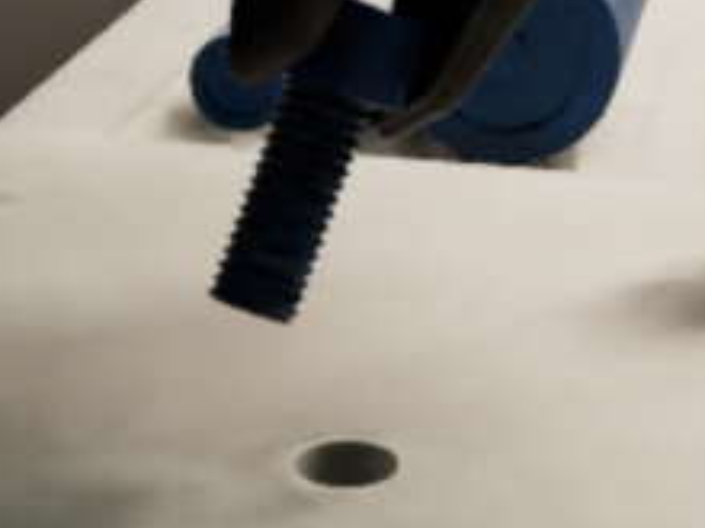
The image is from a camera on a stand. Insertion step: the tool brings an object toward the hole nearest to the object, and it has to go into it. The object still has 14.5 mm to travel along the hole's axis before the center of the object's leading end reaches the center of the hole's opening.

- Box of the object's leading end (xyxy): [205, 292, 295, 325]
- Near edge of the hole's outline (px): (347, 486)
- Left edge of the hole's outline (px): (294, 463)
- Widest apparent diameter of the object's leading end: 95 px
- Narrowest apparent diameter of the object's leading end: 10 px
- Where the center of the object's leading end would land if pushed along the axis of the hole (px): (251, 462)
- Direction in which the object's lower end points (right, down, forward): [-0.34, 0.94, 0.00]
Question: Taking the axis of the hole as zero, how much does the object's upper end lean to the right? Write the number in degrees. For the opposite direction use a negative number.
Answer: 20
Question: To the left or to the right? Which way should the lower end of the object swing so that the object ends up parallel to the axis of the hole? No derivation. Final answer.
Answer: Right
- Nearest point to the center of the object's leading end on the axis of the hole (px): (347, 309)
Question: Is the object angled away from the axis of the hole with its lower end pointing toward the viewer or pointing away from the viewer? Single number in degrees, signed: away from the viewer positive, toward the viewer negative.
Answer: -16
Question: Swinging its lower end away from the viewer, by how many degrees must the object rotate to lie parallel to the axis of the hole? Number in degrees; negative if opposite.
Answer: 16
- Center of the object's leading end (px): (250, 309)
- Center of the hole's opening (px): (346, 462)
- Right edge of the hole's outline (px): (397, 462)
